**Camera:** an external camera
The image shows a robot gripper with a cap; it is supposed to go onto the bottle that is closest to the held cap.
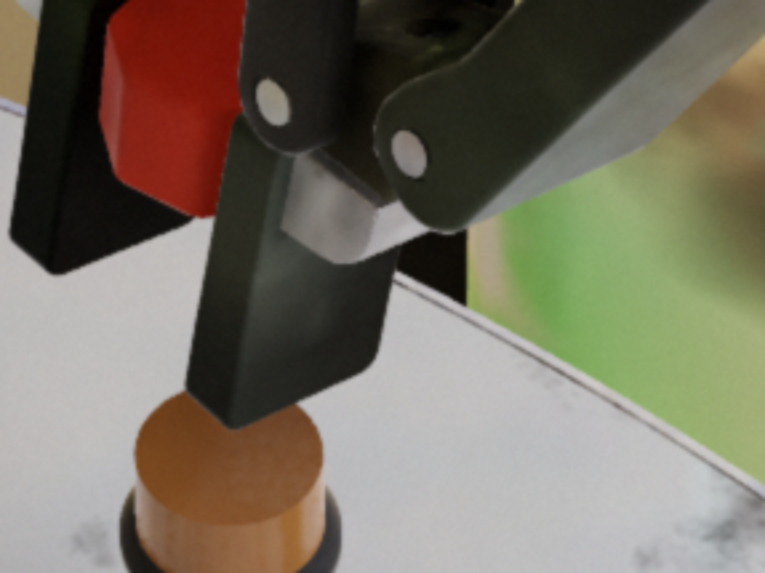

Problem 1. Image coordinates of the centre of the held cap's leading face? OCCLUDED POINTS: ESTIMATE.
(219,138)

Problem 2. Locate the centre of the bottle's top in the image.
(229,452)

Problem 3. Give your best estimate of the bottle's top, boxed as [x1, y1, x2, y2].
[134, 381, 323, 526]

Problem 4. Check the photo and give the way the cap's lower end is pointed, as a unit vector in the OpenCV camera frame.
[-0.11, 0.71, 0.70]

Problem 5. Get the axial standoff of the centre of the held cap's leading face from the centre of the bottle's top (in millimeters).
35.8 mm

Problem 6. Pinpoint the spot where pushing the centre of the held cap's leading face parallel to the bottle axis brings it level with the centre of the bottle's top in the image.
(221,372)

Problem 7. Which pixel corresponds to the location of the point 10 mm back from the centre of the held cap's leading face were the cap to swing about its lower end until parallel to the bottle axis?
(219,68)

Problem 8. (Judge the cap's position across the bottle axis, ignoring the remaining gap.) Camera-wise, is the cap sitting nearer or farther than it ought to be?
farther

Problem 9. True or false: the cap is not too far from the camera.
False

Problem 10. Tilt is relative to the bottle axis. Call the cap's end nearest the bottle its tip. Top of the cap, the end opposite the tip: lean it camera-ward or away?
Camera-ward

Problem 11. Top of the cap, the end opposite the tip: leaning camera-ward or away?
Away

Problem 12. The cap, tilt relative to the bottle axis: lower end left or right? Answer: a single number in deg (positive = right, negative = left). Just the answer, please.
-3

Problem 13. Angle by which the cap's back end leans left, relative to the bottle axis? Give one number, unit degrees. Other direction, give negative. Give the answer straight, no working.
-3

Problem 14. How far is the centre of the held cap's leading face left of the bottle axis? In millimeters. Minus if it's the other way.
0.8

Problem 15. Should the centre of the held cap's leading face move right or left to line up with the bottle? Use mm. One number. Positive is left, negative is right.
-0.8

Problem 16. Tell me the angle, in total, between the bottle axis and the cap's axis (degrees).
4 degrees

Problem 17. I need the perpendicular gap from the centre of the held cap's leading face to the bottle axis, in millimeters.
11.5 mm
